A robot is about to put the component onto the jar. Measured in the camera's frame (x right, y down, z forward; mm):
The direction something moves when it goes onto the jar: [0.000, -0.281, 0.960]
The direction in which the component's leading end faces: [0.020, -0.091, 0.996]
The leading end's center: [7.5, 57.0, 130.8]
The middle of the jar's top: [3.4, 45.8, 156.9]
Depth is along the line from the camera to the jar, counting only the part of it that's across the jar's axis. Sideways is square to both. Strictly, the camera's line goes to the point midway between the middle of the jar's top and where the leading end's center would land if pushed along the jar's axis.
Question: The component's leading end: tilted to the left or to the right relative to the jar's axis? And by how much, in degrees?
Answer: 0 degrees
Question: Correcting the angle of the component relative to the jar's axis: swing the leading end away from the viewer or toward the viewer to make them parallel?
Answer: toward
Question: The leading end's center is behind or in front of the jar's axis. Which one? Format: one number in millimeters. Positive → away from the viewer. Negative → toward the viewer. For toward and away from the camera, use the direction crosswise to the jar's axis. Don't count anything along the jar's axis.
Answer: 3.7
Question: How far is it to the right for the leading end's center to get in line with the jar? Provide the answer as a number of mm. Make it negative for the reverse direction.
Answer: -3.9
